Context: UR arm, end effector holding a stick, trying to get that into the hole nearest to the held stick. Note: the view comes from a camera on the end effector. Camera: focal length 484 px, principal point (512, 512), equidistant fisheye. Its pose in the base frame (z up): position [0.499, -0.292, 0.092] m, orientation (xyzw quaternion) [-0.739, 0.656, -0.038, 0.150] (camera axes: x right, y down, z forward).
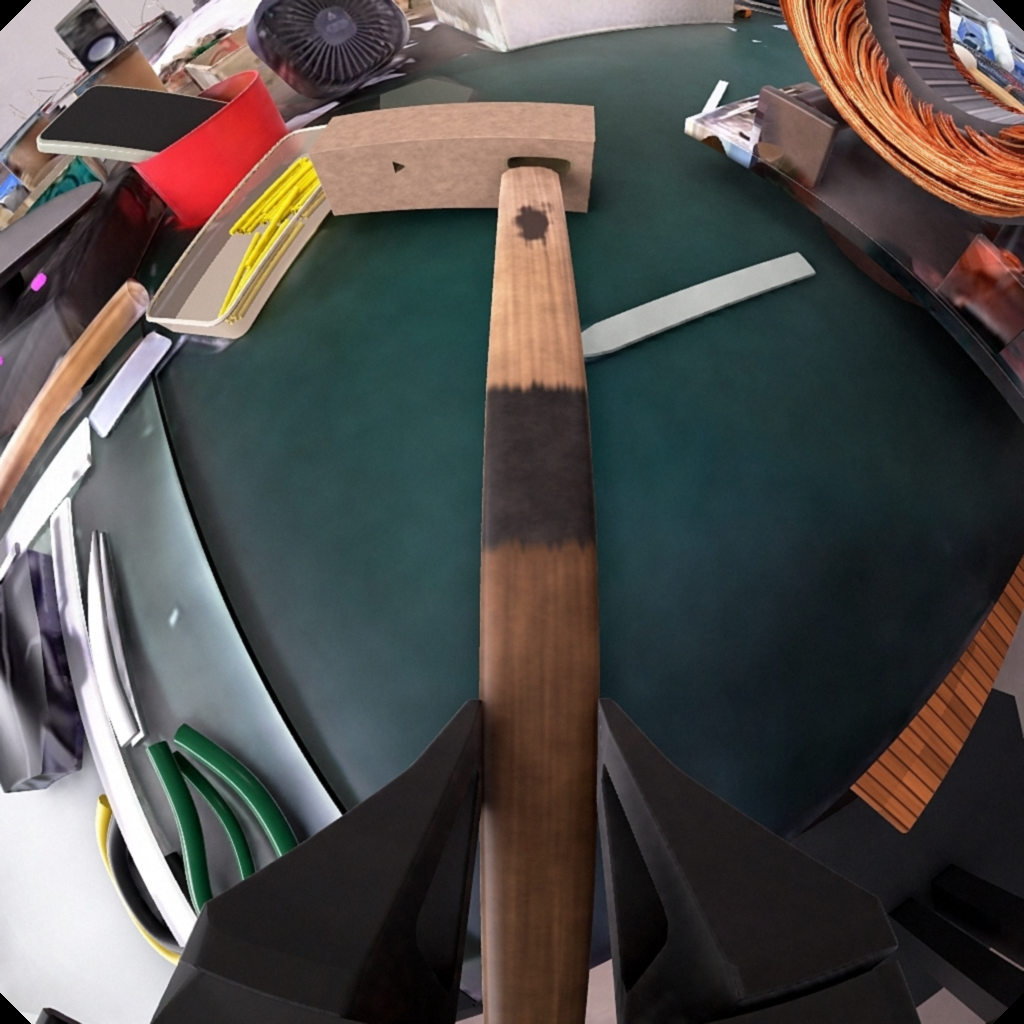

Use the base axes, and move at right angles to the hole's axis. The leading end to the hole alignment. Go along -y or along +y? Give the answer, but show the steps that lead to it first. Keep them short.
Move right ≈ 3.4 mm, along [0.04, -0.98, -0.21]
Move to the far side ≈ -0.3 mm, along [-0.01, 0.21, -0.98]
y: 3.4 × -0.98 + -0.3 × 0.21 = -3.4 mm
Answer: -y

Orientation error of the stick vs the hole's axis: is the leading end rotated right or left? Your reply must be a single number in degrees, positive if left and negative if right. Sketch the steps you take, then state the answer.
Leading end at (529, 167)
50 mm back along its center line: (532, 246)
If it were straight, that would be at (518, 248)
The difference has a component of 13.7 px right
At about 3.05 px/mm, that's 13.7 / 3.05 = 4.5 mm
Its rear end leans asin(4.5 / 50) = 5° that way, so its leading end points left
Answer: +5

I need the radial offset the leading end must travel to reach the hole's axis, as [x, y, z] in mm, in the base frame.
[0.1, -3.4, -0.4]

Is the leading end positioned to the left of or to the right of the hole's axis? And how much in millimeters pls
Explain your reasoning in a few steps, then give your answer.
Leading end at (529, 167), hole at (538, 164)
Gap along the axis ≈ 3.2 mm
Pushed straight in, it lands at (530, 163)
Its miss has a component of 8.5 px left
Scale that way ≈ 2.53 px/mm
Offset = 8.5 / 2.53 = 3.4 mm
Answer: left, 3.4 mm

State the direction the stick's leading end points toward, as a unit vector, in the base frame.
[0.99, 0.13, -0.01]

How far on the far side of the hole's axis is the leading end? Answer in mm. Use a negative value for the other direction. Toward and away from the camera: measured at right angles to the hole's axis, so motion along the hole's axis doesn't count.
+0.3

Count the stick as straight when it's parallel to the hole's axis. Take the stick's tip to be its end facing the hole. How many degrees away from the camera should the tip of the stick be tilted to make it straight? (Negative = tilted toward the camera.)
-2°

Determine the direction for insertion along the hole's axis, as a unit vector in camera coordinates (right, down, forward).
[0.10, -0.96, 0.26]

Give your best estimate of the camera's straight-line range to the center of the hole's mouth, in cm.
20.9 cm

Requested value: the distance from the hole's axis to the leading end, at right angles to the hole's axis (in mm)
3.4 mm
